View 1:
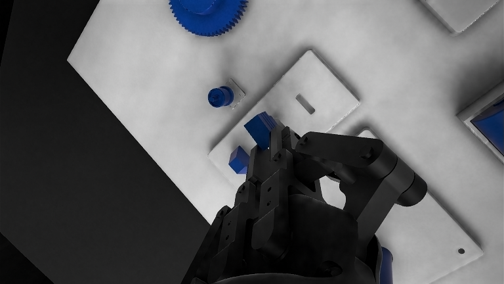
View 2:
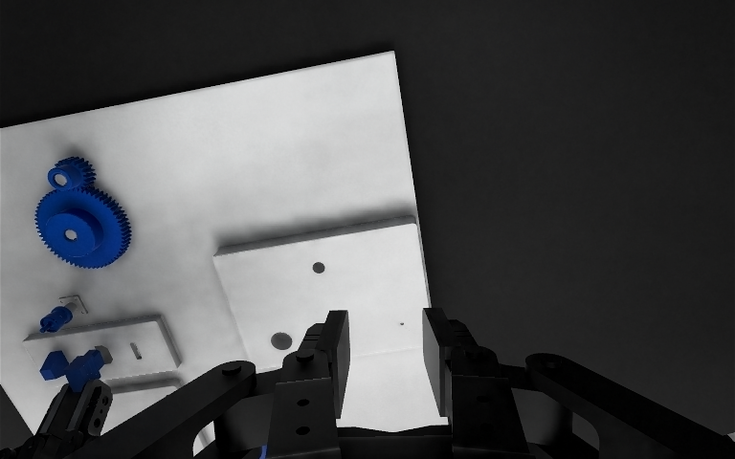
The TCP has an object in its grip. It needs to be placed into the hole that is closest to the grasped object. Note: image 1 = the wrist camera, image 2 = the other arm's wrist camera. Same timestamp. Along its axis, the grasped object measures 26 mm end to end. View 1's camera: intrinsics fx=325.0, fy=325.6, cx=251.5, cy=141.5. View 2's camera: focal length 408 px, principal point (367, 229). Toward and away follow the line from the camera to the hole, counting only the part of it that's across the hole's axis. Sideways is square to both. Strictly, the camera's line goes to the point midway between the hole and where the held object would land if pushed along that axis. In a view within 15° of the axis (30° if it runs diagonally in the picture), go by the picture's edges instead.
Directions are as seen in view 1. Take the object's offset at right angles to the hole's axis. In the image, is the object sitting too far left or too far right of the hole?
Left
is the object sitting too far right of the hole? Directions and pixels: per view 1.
no
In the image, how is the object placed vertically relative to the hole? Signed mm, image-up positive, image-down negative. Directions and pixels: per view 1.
+3.2 mm
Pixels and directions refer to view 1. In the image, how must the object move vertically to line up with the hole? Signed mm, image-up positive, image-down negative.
-3.2 mm
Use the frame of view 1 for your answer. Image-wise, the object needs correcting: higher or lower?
Lower
